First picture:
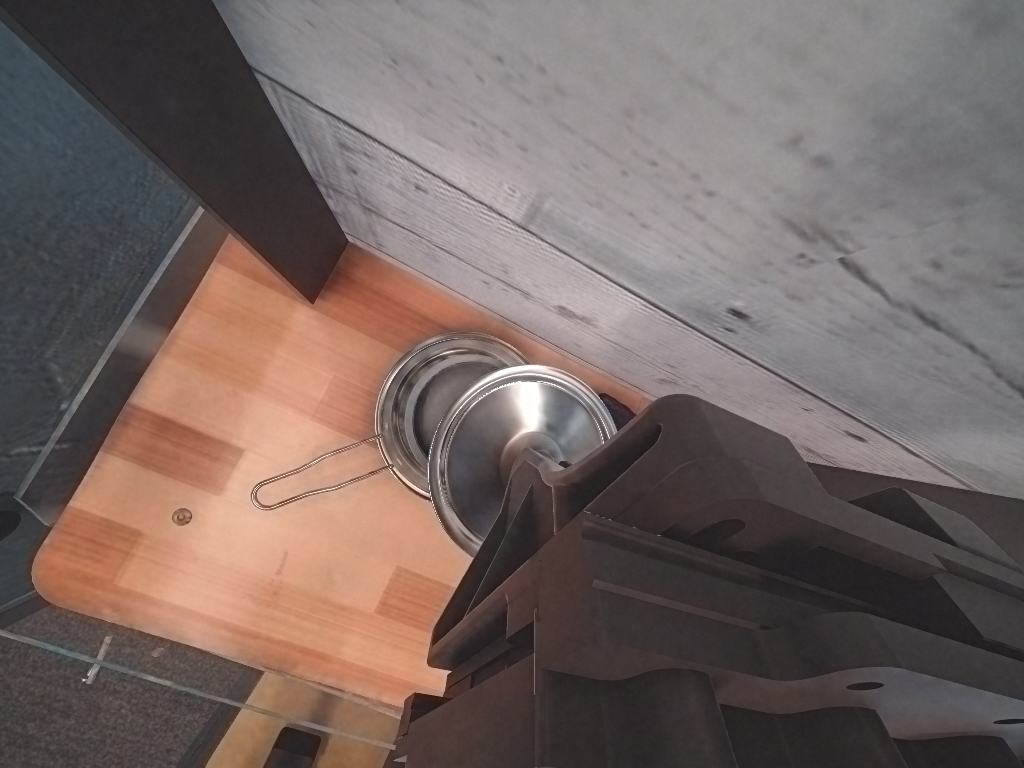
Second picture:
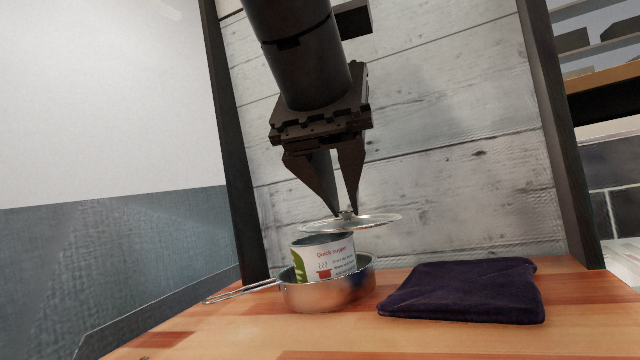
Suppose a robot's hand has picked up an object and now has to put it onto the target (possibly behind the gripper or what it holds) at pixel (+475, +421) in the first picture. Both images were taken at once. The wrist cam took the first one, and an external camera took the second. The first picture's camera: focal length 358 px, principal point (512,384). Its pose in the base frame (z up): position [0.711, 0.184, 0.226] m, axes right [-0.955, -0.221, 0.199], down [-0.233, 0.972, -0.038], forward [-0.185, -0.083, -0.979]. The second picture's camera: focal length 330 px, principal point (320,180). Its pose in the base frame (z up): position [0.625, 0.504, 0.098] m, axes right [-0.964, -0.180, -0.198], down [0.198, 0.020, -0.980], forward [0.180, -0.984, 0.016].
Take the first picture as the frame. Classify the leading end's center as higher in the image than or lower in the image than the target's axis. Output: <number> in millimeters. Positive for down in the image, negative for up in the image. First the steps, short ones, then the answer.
Leading end at (529,464), target at (475,421)
Gap along the axis ≈ 8.6 mm
Pushed straight on, it lands at (525,461)
Its miss has a component of 40.5 px down in the image
Scale that way ≈ 2.02 px/mm
Offset = 40.5 / 2.02 = 20.0 mm
So: 20.0

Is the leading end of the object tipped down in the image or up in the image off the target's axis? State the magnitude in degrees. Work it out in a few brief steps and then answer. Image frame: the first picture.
Leading end at (529,464)
10 mm back along its center line: (536,468)
If it were straight, that would be at (535,468)
The difference has a component of 0.1 px up in the image
At about 2.23 px/mm, that's 0.1 / 2.23 = 0.0 mm
Its rear end leans asin(0.0 / 10) = 0° that way
So: 0°

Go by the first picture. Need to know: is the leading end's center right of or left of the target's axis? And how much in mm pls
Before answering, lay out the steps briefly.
Leading end at (529,464), target at (475,421)
Gap along the axis ≈ 8.6 mm
Pushed straight on, it lands at (525,461)
Its miss has a component of 50.2 px right
Scale that way ≈ 1.98 px/mm
Offset = 50.2 / 1.98 = 25.4 mm
So: right, 25.4 mm

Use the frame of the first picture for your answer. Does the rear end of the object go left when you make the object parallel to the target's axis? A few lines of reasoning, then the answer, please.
Leading end at (529,464)
10 mm back along its center line: (536,468)
If it were straight, that would be at (535,468)
The difference has a component of 1.4 px right
At about 2.14 px/mm, that's 1.4 / 2.14 = 0.7 mm
Its rear end leans asin(0.7 / 10) = 4° that way, so its leading end points left
So: yes

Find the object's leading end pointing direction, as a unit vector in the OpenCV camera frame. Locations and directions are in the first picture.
[-0.26, 0.04, 0.96]

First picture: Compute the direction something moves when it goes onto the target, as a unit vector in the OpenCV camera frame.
[-0.20, 0.04, 0.98]

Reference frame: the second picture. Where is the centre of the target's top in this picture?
(321,237)

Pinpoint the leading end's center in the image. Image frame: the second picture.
(348,225)

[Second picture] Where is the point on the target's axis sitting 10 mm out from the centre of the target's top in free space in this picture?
(319,227)

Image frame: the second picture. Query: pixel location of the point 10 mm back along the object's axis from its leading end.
(346,214)

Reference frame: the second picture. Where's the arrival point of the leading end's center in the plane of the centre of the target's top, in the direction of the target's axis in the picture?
(350,234)
